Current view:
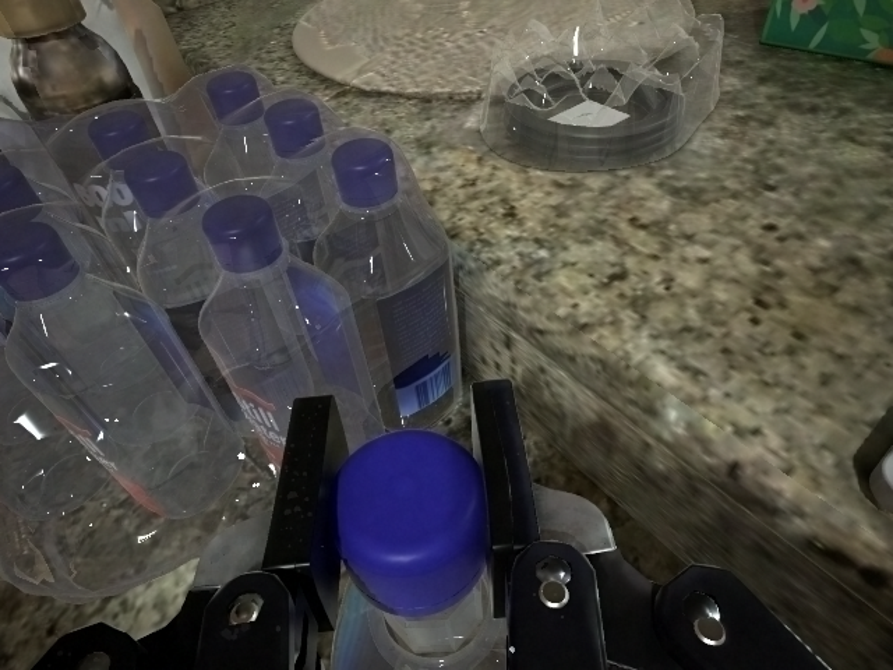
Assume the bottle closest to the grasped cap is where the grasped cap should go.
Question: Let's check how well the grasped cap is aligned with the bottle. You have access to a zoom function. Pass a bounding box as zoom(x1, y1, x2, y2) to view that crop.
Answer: zoom(300, 430, 540, 670)
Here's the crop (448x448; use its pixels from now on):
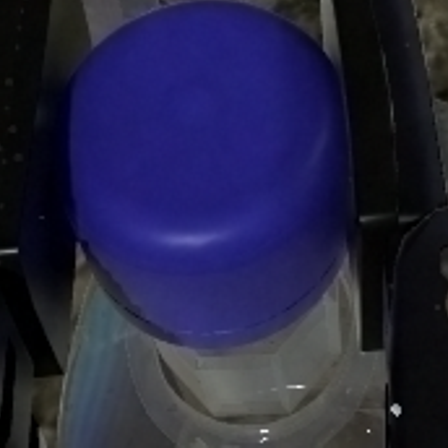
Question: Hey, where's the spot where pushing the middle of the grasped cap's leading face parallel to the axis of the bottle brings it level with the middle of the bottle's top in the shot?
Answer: [230, 252]
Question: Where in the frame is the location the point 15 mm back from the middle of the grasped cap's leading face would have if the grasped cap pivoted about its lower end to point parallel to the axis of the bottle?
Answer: [203, 144]
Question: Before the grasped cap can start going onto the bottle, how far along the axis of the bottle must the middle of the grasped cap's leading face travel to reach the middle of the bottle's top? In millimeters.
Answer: 12.0 mm
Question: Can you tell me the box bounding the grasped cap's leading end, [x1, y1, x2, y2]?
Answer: [85, 91, 354, 350]
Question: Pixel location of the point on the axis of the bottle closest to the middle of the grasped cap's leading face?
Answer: [226, 221]
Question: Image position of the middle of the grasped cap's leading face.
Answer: [219, 209]
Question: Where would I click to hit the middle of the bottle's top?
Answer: [237, 264]
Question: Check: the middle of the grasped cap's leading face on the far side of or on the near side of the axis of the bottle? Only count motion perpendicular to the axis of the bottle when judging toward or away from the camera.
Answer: far side
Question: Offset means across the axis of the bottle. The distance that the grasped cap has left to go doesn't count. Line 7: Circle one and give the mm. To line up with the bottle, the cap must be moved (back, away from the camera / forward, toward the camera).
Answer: Forward, toward the camera, 1.5 mm
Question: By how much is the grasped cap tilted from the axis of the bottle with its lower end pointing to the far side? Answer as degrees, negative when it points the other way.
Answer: -3
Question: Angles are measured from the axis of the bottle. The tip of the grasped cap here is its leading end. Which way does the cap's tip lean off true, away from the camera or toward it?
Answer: Toward
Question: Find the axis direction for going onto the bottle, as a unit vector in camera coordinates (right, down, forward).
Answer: [0.07, 0.69, 0.72]
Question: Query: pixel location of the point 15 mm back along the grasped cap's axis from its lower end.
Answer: [202, 136]
